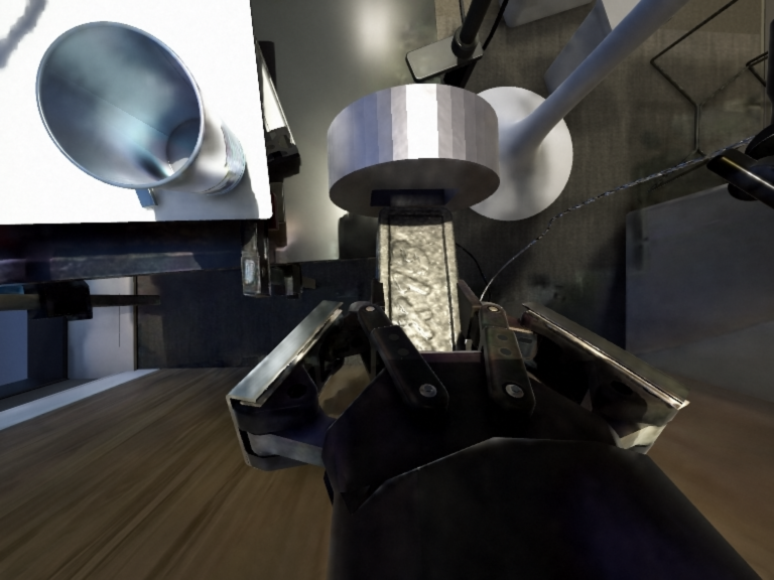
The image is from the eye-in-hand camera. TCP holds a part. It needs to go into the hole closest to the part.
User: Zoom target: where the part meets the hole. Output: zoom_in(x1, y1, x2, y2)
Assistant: zoom_in(340, 130, 570, 360)
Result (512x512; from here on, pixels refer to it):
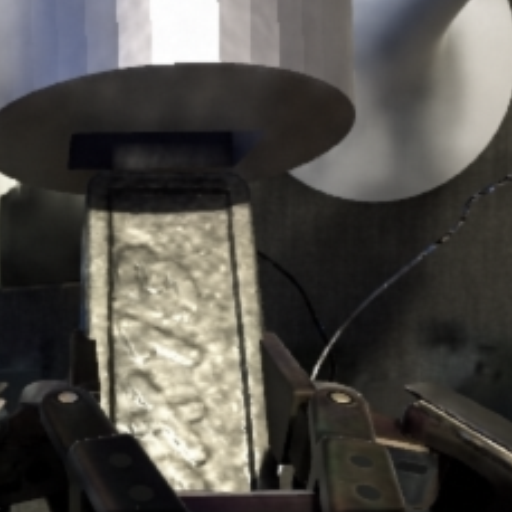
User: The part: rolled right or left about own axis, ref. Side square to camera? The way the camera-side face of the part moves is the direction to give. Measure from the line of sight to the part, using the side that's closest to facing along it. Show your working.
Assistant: Across its leading end, its midline runs from [93, 191] to [227, 195]
Square to the camera, that would run from [94, 198] to [229, 188]
So it's rolled about 10° right
So: right
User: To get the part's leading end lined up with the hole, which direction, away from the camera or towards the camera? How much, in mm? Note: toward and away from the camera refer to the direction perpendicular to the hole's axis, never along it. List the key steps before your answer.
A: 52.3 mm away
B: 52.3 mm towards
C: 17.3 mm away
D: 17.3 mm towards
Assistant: Leading end at [160, 193], hole at [160, 151]
Gap along the axis ≈ 8.0 mm
Pushed straight in, it lands at [160, 169]
Its miss has a component of 17.3 px away from the camera
Scale that way ≈ 1.0 px/mm
Offset = 17.3 / 1.0 = 17.3 mm
So: D
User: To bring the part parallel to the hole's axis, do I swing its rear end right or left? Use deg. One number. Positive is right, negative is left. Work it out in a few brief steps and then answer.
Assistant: Leading end at [160, 193]
50 mm back along its center line: [167, 337]
If it were straight, that would be at [166, 346]
The difference has a component of 1.7 px right
At about 3.19 px/mm, that's 1.7 / 3.19 = 0.5 mm
Its rear end leans asin(0.5 / 50) = 1° that way, so its leading end points left
So: -1
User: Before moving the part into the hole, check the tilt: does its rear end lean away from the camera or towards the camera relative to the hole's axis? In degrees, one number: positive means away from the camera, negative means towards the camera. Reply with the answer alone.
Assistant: -19
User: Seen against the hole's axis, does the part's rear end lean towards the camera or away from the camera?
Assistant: towards
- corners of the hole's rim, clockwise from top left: [68, 132], [269, 130], [234, 167], [67, 169]
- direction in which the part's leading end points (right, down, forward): [-0.01, -0.95, 0.30]
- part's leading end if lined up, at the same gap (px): [161, 178]
